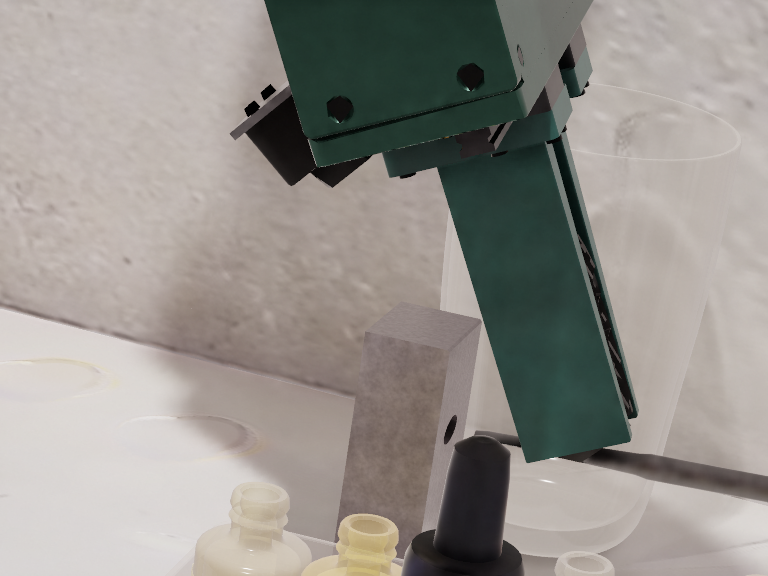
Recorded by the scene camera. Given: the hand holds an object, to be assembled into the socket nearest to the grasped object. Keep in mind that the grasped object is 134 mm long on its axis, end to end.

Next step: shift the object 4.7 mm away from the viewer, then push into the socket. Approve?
Not yet. Swing the object's rear end 3° toward the bottom of the picture and 6° toward the viewer, pivoting on its leading end. Then make that move, and slide it straight in.
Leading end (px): (474, 433)
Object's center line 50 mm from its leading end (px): (691, 474)
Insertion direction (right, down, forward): [-0.95, -0.21, 0.24]
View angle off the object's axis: 85°
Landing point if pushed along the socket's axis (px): (446, 426)
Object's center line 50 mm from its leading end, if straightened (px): (687, 483)
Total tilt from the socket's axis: 7°
